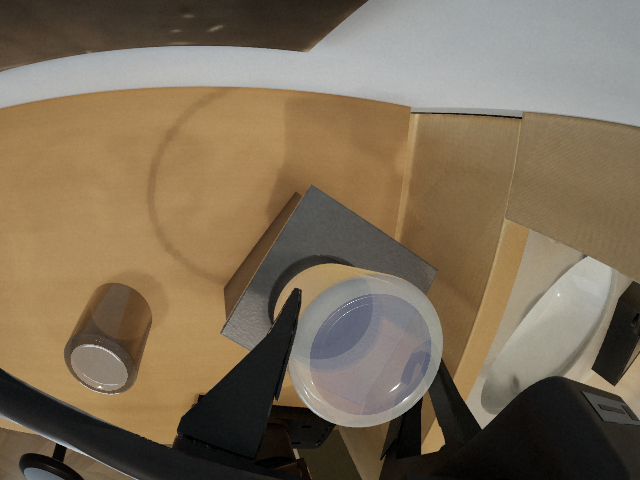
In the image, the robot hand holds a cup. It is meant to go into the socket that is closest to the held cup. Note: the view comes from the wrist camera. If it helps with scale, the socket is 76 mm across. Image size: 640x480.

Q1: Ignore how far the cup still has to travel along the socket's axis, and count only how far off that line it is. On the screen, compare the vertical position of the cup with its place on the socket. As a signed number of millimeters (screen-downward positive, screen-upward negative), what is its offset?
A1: +3.5 mm
